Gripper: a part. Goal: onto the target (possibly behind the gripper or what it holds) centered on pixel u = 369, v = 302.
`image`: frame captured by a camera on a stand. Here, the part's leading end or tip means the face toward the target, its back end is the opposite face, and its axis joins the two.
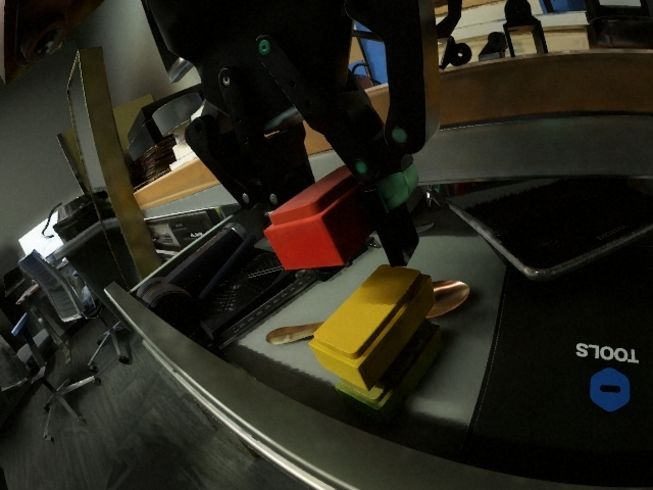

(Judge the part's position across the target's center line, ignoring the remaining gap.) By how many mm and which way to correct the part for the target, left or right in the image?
4 mm left
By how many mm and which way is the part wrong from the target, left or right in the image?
4 mm right
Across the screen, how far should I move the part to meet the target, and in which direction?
4 mm to the left
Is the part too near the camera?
No
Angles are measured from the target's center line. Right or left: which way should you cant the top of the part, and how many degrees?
Right, 5 degrees
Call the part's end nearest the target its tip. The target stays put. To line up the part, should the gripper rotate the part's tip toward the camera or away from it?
Rotate the tip 6° away from the camera.
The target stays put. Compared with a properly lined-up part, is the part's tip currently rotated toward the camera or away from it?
The tip is rotated 6° toward the camera.
